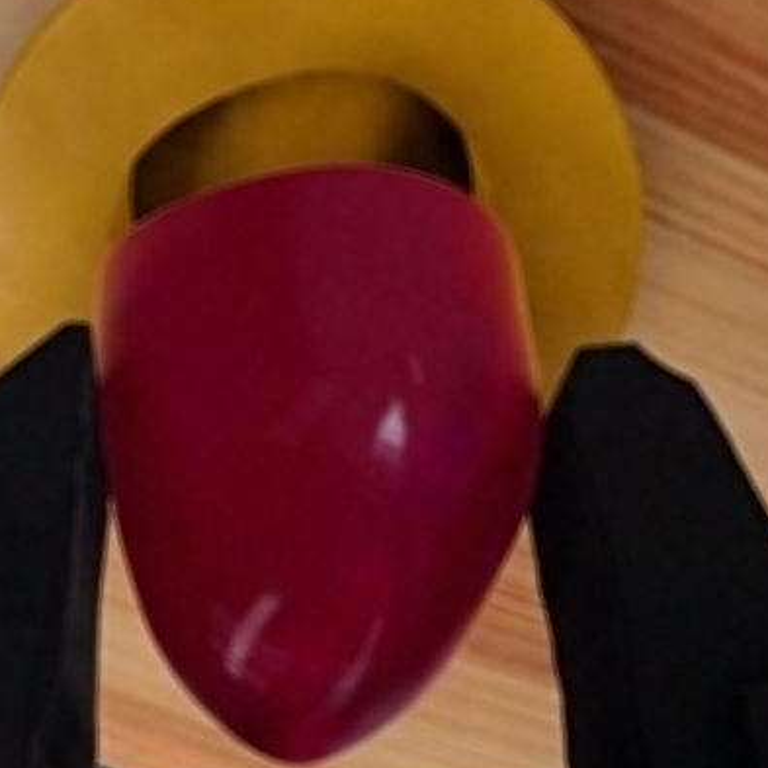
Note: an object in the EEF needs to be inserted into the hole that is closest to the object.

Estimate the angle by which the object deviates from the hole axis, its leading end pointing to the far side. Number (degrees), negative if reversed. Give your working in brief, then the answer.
If it were straight, the object would be seen about 21° from end-on
It's seen about 53° from end-on
Its tail end leans 53 - 21 = 32° to the far side, so its leading end points to the near side
Answer: -32

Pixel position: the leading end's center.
[310, 300]

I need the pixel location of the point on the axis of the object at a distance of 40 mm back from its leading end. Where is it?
[332, 679]

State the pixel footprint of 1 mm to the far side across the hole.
8.5

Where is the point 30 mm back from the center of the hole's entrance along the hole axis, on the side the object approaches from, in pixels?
[312, 363]

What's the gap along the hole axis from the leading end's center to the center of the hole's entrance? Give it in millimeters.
13.7 mm

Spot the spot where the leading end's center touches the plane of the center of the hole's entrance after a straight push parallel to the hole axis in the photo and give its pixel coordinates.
[308, 256]

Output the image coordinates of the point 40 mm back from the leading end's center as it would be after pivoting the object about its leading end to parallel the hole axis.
[322, 501]
